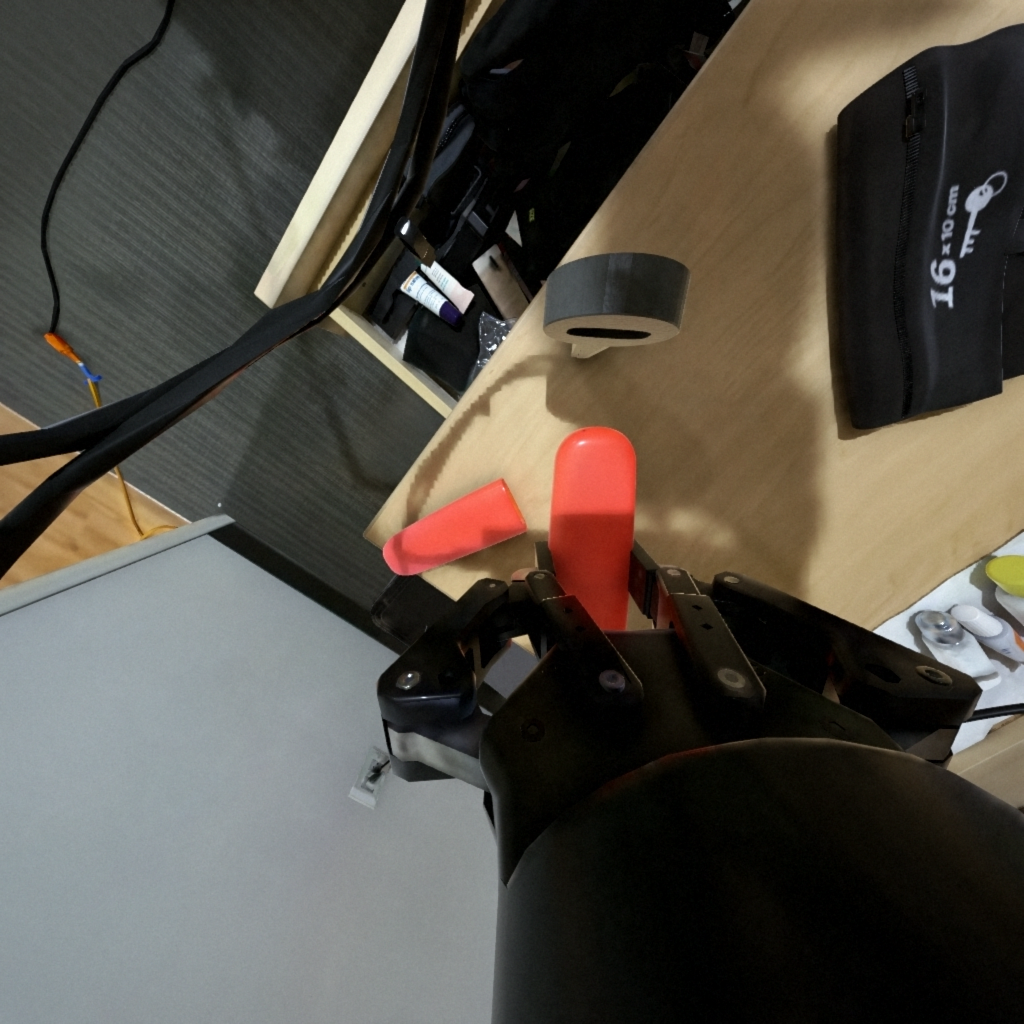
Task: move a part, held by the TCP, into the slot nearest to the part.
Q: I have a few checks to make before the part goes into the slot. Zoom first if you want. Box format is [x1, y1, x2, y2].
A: [380, 90, 880, 590]
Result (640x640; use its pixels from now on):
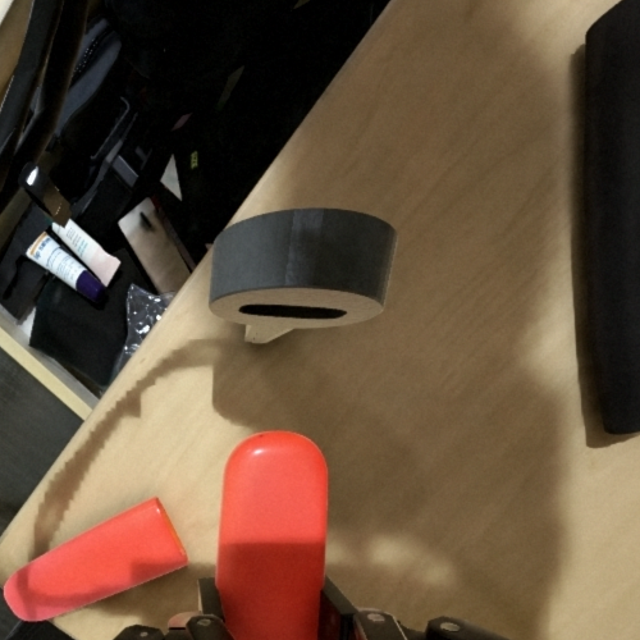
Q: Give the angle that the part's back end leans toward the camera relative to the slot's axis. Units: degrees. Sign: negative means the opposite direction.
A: 0.4
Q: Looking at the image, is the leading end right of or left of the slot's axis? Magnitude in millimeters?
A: 0.5 mm right
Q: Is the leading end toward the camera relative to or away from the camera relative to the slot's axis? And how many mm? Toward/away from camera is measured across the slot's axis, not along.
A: 12.4 mm toward
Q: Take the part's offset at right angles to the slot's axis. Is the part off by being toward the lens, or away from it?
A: Toward the lens, 12.4 mm.
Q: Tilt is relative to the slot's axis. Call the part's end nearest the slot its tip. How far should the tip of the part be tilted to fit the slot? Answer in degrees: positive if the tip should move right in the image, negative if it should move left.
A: +4.7°
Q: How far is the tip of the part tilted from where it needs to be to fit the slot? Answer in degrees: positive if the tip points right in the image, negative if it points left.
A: -4.7°
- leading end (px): (276, 431)
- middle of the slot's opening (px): (291, 312)
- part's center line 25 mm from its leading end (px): (272, 502)
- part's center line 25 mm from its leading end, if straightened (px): (266, 501)
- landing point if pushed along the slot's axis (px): (294, 302)
